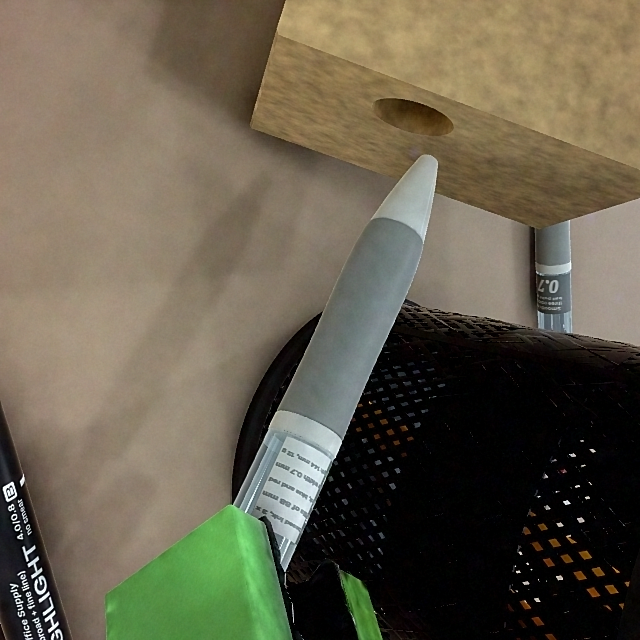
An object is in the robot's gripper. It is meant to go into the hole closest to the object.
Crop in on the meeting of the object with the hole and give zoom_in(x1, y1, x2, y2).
zoom_in(210, 20, 570, 380)
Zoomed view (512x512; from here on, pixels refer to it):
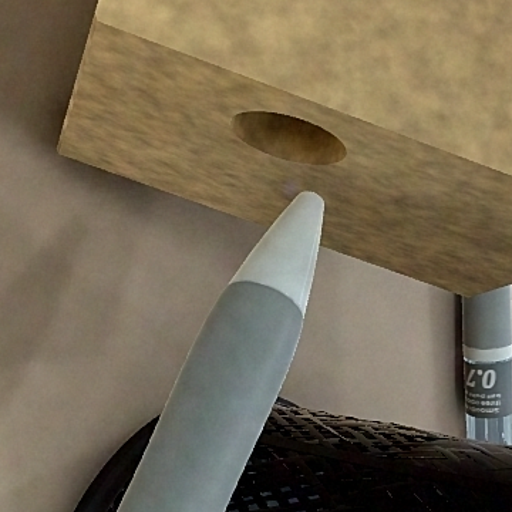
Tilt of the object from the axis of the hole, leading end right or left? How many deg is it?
7° right
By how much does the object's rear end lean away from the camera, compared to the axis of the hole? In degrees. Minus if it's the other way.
-16
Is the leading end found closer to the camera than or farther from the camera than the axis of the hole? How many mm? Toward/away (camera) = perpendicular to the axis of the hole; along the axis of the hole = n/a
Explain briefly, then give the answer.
Leading end at [311, 199], hole at [287, 139]
Gap along the axis ≈ 5.2 mm
Pushed straight in, it lands at [323, 159]
Its miss has a component of 9.5 px farther from the camera
Scale that way ≈ 3.0 px/mm
Offset = 9.5 / 3.0 = 3.2 mm
So: 3.2 mm farther
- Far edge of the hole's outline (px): [282, 159]
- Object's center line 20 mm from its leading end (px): [249, 337]
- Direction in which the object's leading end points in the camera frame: [0.40, -0.85, 0.34]
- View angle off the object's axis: 56°
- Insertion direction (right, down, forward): [0.29, -0.95, 0.07]
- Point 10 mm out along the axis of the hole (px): [263, 219]
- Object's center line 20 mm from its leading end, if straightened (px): [264, 358]
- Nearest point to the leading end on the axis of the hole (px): [275, 180]
